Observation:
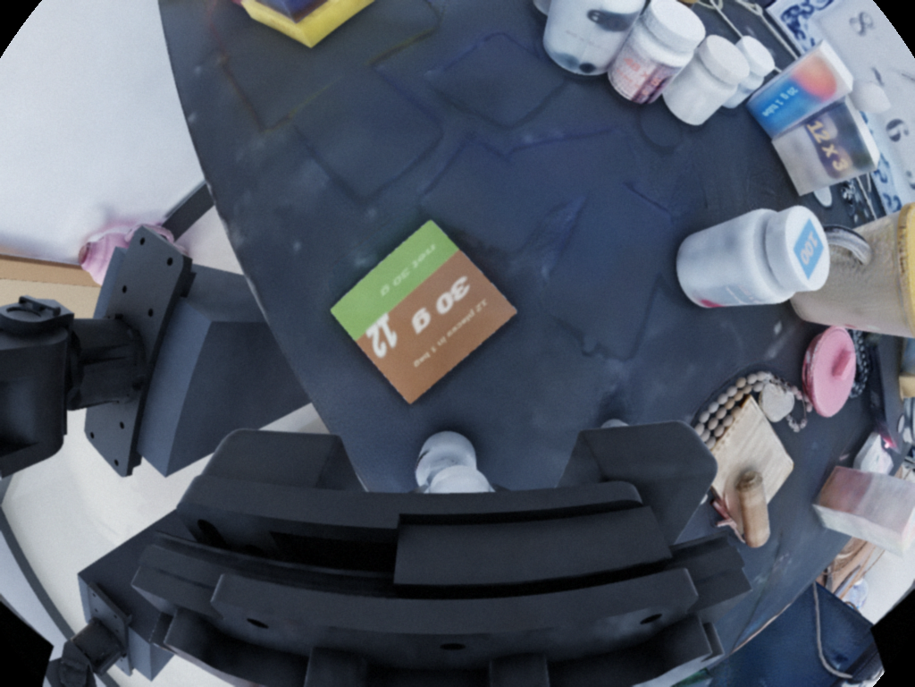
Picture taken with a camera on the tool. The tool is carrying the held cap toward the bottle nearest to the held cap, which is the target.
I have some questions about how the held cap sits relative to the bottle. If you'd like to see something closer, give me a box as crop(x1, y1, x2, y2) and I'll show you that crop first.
crop(370, 400, 520, 550)
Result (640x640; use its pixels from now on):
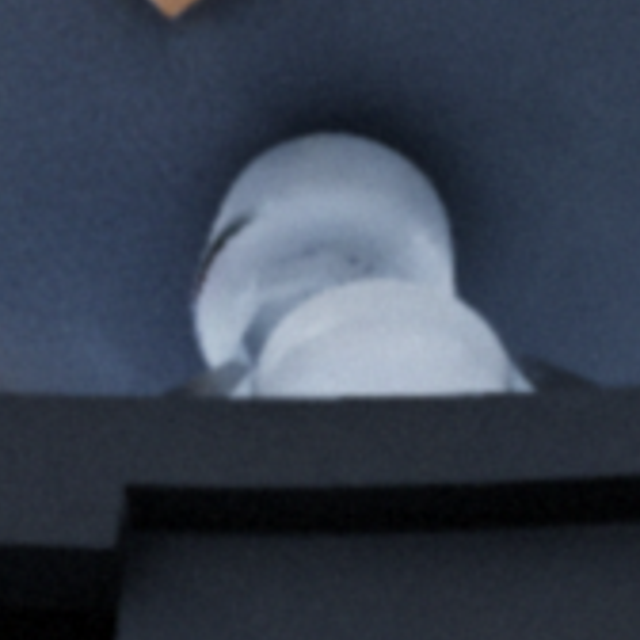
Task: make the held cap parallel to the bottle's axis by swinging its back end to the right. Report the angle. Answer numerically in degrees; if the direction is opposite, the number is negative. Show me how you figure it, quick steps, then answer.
Leading end at [383, 392]
10 mm back along its center line: [383, 435]
If it were straight, that would be at [382, 434]
The difference has a component of 0.8 px to the right
At about 10.19 px/mm, that's 0.8 / 10.19 = 0.1 mm
Its back end leans asin(0.1 / 10) = 1° that way, so its leading end points to the left
Final answer: -1
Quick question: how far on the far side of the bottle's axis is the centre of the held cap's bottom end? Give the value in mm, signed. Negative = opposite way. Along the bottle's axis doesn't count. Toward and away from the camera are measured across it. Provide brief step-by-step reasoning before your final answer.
Leading end at [383, 392], bottle at [317, 362]
Gap along the axis ≈ 13.3 mm
Pushed straight on, it lands at [383, 342]
Its miss has a component of 24.1 px nearer to the camera
Scale that way ≈ 7.96 px/mm
Offset = 24.1 / 7.96 = 3.0 mm
Final answer: -3.0
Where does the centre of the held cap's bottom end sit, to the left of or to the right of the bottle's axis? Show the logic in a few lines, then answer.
Leading end at [383, 392], bottle at [317, 362]
Gap along the axis ≈ 13.3 mm
Pushed straight on, it lands at [383, 342]
Its miss has a component of 65.1 px to the right
Scale that way ≈ 8.92 px/mm
Offset = 65.1 / 8.92 = 7.3 mm
Final answer: Right
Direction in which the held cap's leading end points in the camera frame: [0.00, -0.05, 1.00]
